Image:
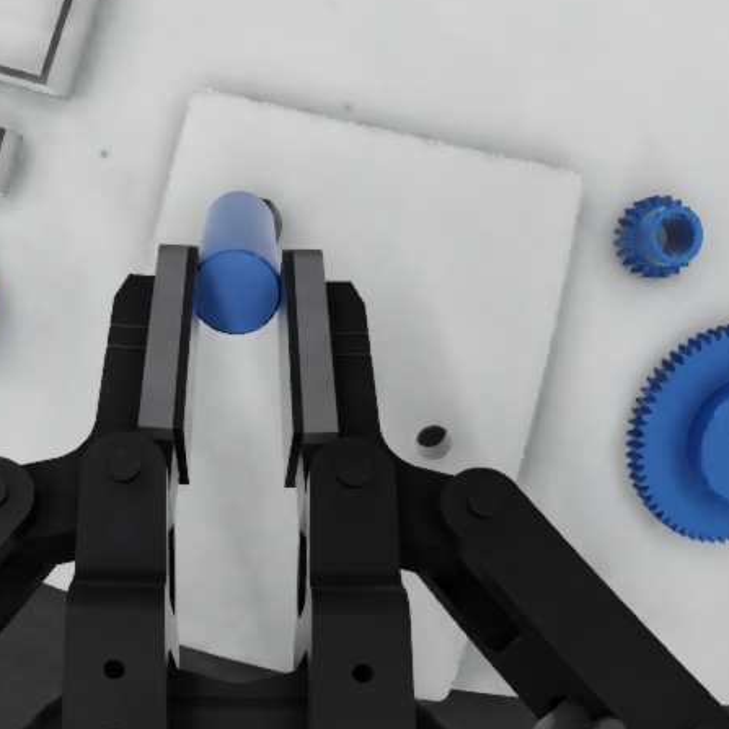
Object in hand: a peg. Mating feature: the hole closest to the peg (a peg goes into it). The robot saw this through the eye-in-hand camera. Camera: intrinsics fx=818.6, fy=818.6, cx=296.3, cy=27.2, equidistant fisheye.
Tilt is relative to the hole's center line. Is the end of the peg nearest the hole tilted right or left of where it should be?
left

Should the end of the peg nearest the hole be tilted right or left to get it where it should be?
right

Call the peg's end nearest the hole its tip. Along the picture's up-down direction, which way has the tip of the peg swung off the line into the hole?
Upward

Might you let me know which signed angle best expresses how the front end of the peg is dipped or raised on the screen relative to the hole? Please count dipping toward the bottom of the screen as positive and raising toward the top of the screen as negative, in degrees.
-16.4°

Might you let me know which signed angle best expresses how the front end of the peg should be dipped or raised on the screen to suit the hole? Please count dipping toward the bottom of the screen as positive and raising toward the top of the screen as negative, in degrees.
+16.4°
